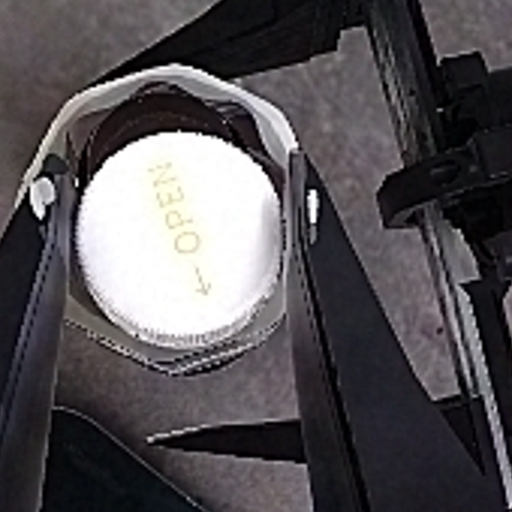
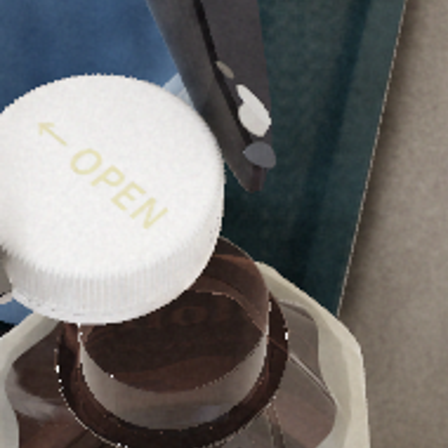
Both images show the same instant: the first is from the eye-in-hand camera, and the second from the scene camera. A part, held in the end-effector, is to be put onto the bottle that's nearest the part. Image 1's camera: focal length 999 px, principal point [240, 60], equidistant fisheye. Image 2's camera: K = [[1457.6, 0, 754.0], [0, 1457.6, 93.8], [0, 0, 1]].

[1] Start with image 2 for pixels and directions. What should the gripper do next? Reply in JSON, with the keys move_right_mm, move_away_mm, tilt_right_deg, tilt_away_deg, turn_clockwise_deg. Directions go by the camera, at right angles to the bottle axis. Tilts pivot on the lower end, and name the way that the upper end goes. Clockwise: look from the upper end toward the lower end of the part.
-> {"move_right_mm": 8.7, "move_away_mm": -12.4, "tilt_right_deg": -1, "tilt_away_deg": 4, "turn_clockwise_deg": 0}
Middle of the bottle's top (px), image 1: [162, 163]
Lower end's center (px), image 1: [181, 252]
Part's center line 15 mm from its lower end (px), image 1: [179, 230]
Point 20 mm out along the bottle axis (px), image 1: [156, 132]
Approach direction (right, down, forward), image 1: [-0.04, 0.32, 0.95]
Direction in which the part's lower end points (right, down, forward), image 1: [-0.04, 0.39, 0.92]
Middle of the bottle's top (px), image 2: [175, 307]
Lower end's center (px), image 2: [102, 221]
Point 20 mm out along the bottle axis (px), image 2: [175, 235]
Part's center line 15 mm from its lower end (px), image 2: [100, 170]
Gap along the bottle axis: 2.9 mm
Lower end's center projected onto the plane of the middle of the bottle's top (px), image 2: [102, 232]
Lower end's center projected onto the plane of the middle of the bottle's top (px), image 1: [181, 254]
